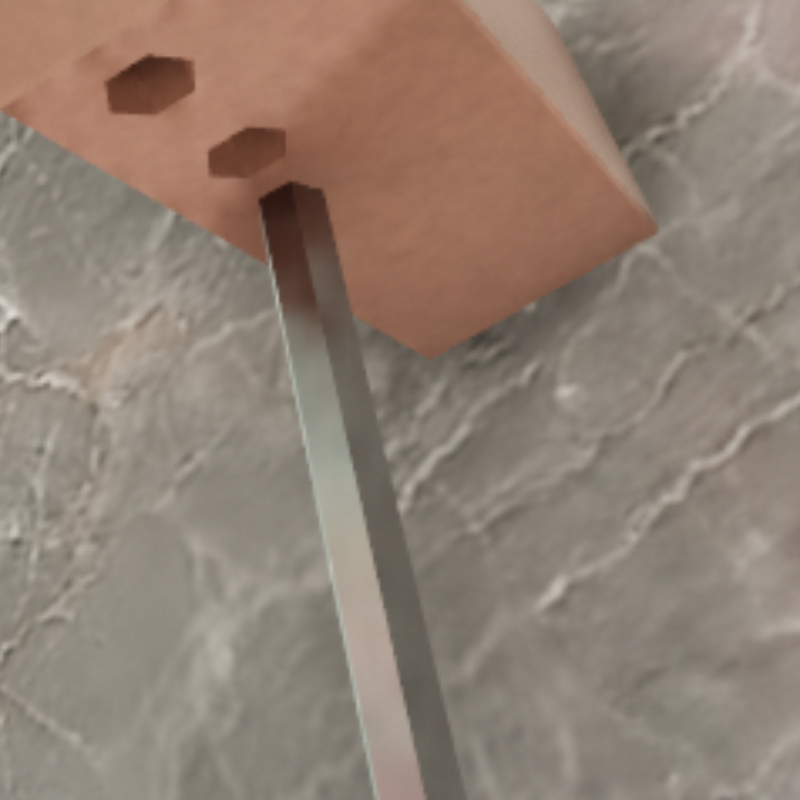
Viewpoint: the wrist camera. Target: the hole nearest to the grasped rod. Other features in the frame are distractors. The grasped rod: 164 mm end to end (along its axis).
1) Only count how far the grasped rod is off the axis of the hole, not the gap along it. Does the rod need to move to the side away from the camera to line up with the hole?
No

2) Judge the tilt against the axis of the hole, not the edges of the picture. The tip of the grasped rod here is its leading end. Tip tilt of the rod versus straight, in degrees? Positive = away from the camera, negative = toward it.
+15°

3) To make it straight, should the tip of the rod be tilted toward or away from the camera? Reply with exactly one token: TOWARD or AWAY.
TOWARD

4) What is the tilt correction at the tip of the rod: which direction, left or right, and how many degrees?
Left, 7°

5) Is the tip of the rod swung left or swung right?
It's swung right.

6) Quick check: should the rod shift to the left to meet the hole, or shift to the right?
It should shift to the left.

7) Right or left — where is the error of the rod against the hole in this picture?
Right

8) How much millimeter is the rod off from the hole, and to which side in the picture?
1.4 mm to the right
